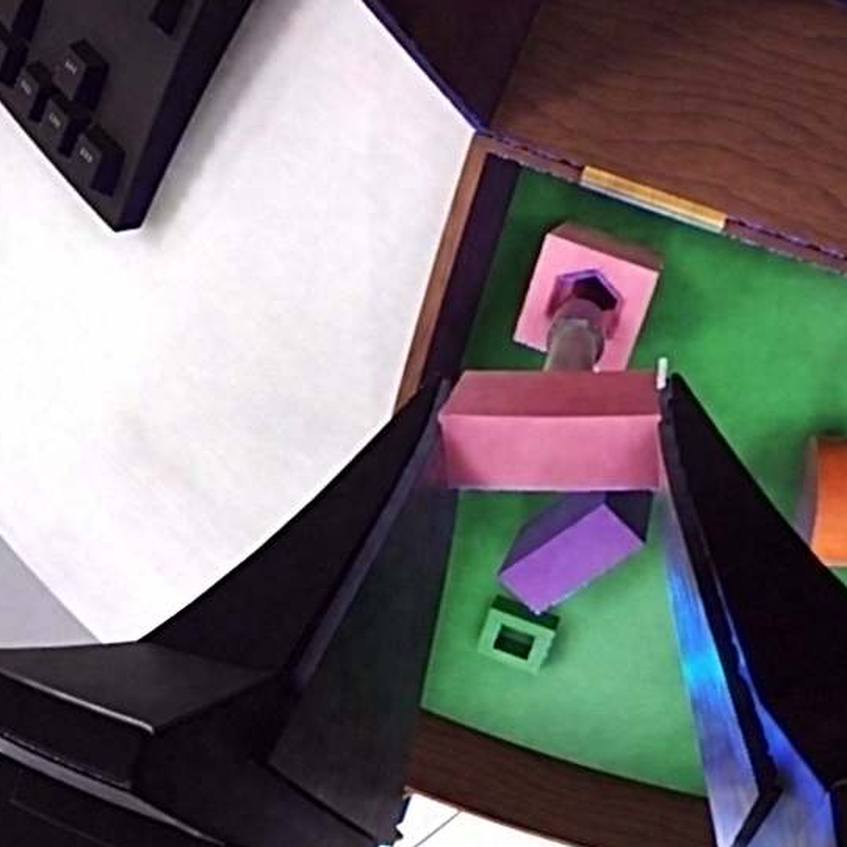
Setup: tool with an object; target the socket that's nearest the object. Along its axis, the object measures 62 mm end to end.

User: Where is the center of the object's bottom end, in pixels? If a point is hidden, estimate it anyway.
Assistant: (579, 324)
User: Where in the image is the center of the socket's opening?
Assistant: (584, 307)
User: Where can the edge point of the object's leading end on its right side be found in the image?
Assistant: (606, 324)
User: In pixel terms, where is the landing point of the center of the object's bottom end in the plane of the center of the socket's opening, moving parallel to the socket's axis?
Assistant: (585, 316)
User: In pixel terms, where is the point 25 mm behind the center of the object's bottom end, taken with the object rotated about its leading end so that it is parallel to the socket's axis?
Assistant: (556, 359)
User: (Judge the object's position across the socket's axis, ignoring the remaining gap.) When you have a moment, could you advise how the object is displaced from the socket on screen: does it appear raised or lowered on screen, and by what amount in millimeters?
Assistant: Lowered, 1.9 mm
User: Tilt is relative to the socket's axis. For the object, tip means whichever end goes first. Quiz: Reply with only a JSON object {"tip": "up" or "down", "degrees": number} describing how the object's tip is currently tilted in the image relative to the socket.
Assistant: {"tip": "up", "degrees": 1.7}
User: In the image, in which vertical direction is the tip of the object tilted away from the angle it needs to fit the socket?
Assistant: Up
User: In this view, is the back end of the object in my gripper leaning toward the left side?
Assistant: No
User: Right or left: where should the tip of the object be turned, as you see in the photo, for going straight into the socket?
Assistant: right
